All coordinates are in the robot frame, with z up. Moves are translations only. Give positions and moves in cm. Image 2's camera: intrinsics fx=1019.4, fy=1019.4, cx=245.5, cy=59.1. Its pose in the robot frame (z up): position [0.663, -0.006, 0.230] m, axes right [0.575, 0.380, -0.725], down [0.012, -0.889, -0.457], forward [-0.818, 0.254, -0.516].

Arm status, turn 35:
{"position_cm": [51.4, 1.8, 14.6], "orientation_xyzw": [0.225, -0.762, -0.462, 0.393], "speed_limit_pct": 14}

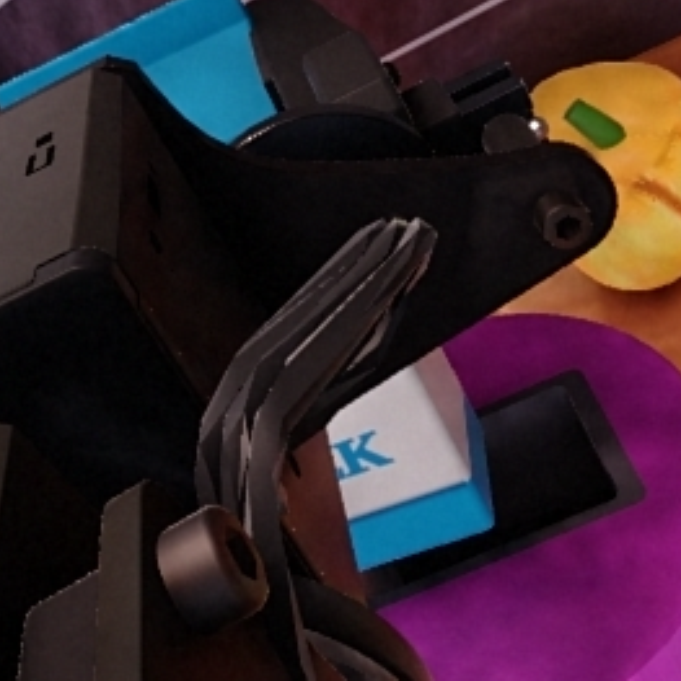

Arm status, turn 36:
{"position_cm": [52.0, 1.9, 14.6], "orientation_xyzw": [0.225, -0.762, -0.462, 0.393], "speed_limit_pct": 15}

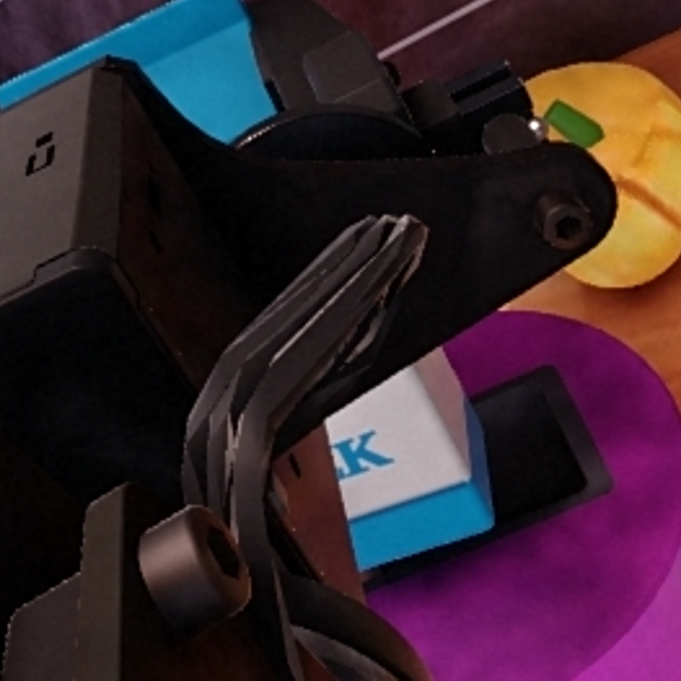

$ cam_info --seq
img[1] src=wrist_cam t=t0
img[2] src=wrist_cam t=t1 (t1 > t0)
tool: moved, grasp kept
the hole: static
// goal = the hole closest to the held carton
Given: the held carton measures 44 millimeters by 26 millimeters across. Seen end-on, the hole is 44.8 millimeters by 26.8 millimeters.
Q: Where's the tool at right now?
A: [52.0, 1.9, 14.6]
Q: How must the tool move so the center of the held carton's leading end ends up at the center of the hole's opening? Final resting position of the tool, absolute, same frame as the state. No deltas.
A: [52.3, 2.9, 13.5]
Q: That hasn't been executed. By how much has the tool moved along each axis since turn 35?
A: [0.6, 0.1, 0.0]
